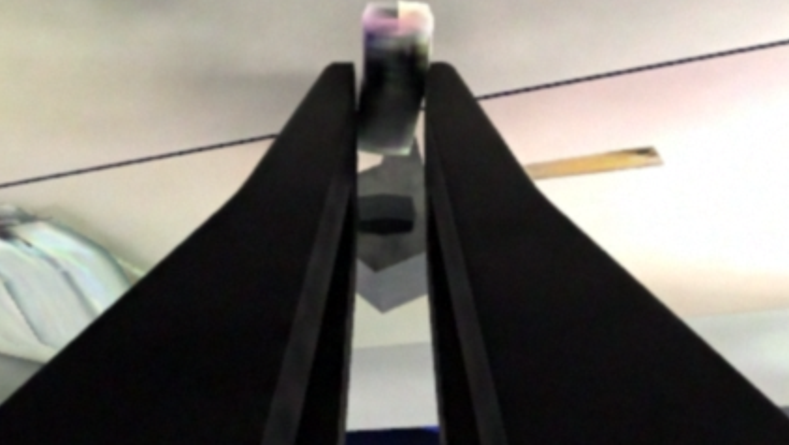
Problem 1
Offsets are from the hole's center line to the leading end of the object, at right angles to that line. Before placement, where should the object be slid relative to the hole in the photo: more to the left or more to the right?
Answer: It should be slid more to the left.
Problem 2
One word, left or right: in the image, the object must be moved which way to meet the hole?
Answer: left
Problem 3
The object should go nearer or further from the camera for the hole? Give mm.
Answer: Nearer, 6.9 mm.
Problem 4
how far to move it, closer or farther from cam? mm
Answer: closer, 6.9 mm
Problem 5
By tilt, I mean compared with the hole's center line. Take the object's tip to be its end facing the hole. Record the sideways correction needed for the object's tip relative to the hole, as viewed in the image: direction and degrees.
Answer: Right, 6.0°
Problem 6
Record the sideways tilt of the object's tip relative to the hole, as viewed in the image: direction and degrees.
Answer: Left, 6.0°
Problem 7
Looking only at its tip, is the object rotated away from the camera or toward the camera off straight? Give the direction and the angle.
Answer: Toward the camera, 8.0°
